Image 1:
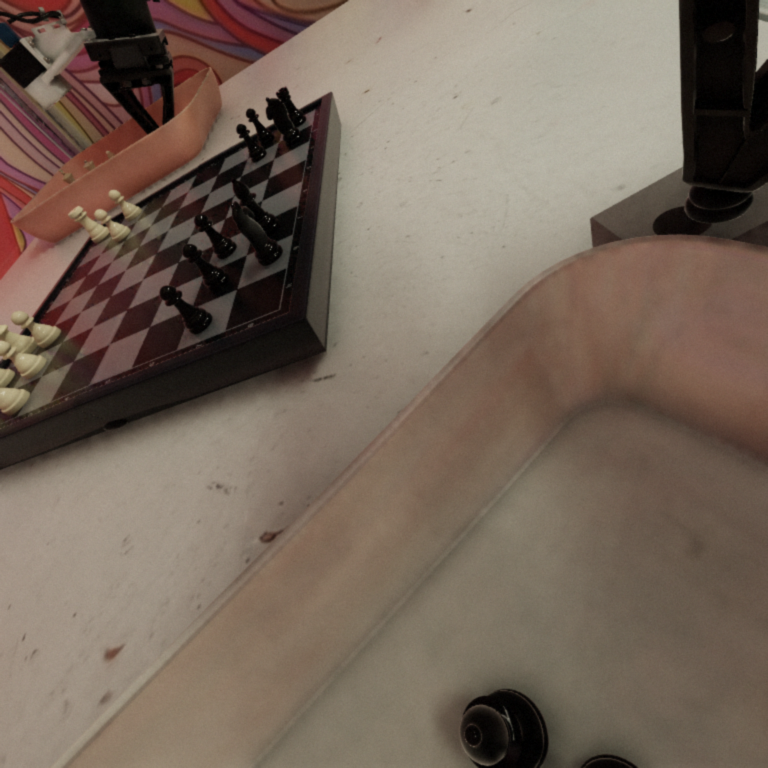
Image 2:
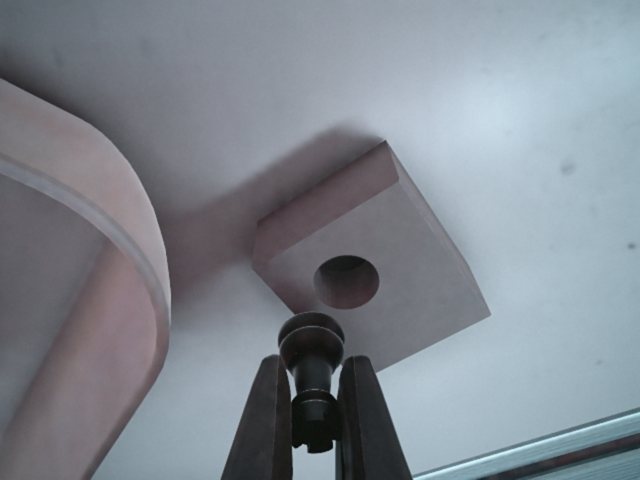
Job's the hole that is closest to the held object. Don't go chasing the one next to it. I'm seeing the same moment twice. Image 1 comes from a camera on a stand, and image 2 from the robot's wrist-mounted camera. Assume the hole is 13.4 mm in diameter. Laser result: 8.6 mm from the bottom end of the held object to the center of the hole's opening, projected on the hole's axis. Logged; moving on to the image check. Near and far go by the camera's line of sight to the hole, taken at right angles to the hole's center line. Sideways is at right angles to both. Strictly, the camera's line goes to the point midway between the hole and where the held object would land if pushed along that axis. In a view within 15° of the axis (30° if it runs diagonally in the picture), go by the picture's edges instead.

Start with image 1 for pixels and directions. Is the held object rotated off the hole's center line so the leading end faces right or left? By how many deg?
Left, 2.3°
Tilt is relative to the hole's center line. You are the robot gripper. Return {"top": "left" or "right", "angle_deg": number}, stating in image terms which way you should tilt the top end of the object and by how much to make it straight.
{"top": "left", "angle_deg": 2.3}
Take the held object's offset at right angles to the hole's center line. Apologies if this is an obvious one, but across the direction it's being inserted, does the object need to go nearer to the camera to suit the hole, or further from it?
further
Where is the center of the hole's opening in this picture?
x=682, y=222
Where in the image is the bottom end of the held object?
x=716, y=206
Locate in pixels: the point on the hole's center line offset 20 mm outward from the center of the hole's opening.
x=689, y=151
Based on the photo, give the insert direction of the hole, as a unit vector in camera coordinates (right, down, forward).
[0.42, 0.56, 0.71]
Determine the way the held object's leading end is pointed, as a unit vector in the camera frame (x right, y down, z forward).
[0.38, 0.57, 0.73]
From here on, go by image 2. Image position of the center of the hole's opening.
x=346, y=283
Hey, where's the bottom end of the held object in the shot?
x=311, y=335
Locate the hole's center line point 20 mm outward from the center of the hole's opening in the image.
x=354, y=353
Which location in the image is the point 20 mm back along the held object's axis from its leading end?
x=314, y=422
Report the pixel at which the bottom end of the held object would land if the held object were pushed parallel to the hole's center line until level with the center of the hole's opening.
x=310, y=307
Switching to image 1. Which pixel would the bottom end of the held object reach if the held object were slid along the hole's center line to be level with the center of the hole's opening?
x=712, y=236
